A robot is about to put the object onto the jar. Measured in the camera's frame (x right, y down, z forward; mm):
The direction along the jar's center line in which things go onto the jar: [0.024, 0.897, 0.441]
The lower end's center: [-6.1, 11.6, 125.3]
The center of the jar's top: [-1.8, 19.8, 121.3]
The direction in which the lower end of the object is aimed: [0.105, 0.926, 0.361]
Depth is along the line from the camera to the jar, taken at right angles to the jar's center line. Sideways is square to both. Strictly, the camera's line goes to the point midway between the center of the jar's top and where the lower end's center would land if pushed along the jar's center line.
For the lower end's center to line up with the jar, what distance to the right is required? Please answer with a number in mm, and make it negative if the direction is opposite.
+4

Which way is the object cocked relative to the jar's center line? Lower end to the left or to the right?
Right

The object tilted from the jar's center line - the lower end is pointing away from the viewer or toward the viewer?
Toward

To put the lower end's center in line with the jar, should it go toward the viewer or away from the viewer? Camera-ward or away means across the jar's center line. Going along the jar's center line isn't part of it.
Toward
